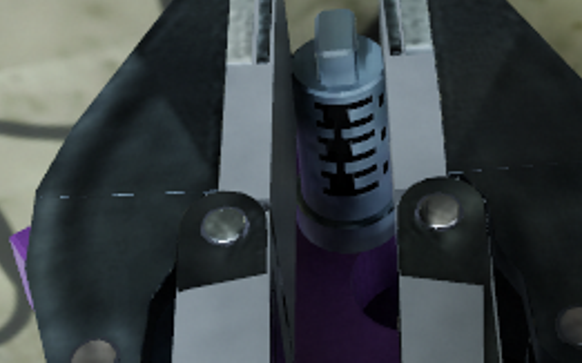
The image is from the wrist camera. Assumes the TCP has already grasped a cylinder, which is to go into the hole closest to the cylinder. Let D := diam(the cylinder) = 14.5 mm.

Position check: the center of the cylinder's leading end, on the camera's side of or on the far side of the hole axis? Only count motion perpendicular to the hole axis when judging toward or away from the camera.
Far side

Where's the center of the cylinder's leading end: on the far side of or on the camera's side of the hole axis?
Far side
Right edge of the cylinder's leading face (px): [404, 208]
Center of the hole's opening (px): [414, 277]
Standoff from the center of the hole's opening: 8 mm
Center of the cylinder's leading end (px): [350, 212]
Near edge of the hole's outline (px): [421, 331]
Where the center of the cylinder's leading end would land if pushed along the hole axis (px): [356, 256]
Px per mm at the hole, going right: 7.4
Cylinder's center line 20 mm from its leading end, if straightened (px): [337, 98]

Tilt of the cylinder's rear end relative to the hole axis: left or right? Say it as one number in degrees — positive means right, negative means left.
1

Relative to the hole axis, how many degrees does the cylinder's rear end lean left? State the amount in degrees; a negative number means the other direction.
-1
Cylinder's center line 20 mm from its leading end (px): [341, 98]
